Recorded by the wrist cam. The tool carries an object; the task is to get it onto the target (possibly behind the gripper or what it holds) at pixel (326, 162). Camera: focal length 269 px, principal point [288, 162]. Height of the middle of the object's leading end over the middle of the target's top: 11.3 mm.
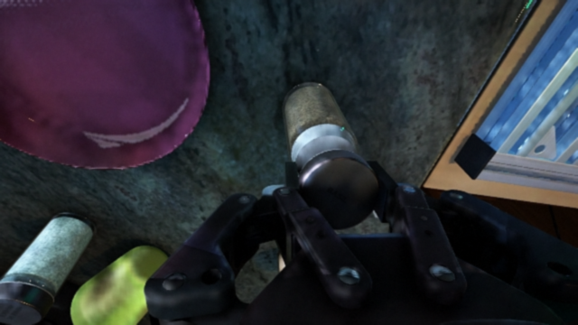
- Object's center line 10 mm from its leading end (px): [338, 193]
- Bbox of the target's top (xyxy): [293, 134, 359, 187]
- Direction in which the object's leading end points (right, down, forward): [-0.07, -0.35, 0.93]
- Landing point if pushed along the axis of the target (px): [330, 173]
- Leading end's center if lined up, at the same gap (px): [330, 174]
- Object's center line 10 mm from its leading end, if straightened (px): [338, 197]

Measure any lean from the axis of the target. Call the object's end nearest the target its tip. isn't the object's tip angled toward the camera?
no

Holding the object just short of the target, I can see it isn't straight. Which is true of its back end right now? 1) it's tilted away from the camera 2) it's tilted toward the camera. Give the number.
2

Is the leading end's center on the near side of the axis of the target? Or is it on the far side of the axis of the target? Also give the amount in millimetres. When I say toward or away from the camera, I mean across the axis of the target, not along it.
8.7 mm to the far side

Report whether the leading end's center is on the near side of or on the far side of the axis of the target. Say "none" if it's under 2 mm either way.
Far side

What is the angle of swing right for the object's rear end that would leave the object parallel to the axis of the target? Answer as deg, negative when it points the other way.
-5

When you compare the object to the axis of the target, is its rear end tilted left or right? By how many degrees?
5 deg right
